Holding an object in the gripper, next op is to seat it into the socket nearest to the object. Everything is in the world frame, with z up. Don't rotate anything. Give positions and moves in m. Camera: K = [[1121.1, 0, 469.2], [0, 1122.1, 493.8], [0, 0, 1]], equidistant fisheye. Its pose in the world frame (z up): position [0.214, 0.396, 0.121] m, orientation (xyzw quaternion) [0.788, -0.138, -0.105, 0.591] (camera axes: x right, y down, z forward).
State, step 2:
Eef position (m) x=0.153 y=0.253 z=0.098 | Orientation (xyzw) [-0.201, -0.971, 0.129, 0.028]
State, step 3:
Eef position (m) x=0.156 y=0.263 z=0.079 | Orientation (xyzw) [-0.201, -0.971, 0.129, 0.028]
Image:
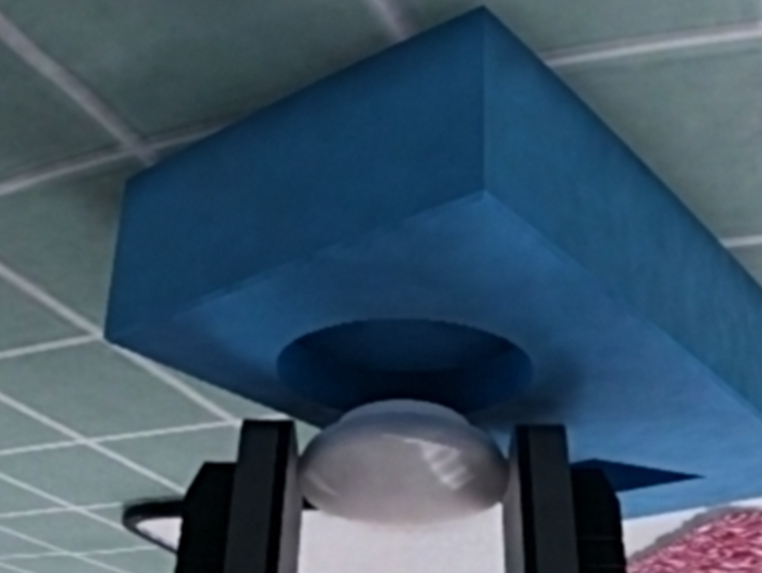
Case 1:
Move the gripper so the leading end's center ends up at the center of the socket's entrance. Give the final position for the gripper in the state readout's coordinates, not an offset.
x=0.163 y=0.278 z=0.077

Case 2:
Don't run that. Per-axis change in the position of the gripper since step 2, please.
x=0.003 y=0.010 z=-0.019

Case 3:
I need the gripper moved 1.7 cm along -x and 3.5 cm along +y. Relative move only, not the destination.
x=-0.017 y=0.035 z=0.000
